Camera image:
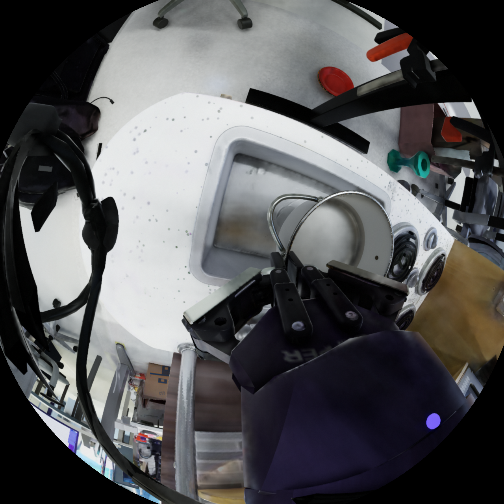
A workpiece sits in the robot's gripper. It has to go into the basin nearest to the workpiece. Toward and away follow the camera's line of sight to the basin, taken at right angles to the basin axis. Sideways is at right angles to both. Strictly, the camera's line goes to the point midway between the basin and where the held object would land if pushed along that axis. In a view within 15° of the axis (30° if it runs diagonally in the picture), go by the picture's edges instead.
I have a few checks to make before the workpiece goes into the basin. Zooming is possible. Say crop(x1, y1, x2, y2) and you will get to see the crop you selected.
crop(150, 50, 460, 360)
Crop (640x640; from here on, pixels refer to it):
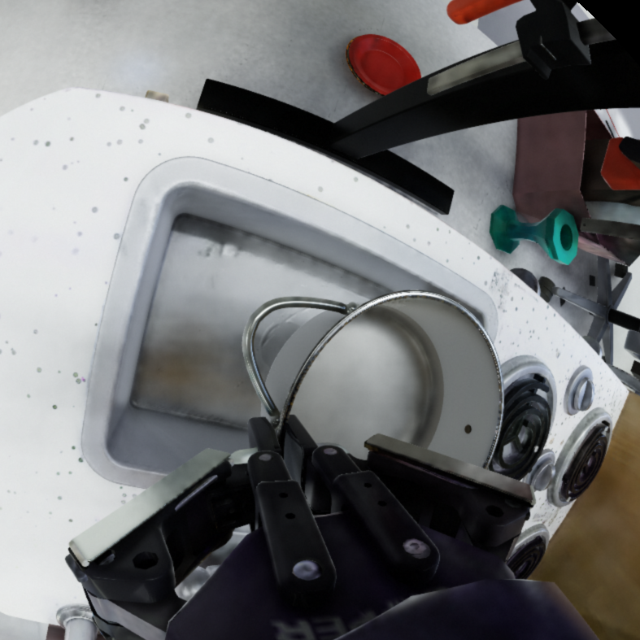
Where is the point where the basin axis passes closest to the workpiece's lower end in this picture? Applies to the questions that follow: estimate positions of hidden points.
(329, 385)
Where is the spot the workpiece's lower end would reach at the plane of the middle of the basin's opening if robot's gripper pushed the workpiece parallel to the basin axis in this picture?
(346, 397)
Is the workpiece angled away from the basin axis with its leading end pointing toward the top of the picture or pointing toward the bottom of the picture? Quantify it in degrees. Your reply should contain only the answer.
down, 6 degrees
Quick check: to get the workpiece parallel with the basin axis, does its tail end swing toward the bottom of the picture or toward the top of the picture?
down
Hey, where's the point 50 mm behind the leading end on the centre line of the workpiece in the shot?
(398, 429)
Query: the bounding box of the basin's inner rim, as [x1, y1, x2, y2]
[99, 176, 491, 508]
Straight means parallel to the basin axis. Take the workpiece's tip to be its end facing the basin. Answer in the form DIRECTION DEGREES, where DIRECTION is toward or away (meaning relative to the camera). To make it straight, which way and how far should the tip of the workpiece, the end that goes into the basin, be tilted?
toward 6
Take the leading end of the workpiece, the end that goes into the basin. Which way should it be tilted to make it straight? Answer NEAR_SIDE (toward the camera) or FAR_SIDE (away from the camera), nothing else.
NEAR_SIDE
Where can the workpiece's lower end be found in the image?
(352, 402)
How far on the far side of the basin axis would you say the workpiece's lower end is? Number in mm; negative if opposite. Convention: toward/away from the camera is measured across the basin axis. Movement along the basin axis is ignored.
20.2
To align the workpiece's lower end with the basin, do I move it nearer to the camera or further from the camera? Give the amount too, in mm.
nearer, 20.2 mm
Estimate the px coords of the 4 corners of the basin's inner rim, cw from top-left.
(168, 176), (491, 318), (400, 508), (99, 462)
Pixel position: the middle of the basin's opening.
(323, 380)
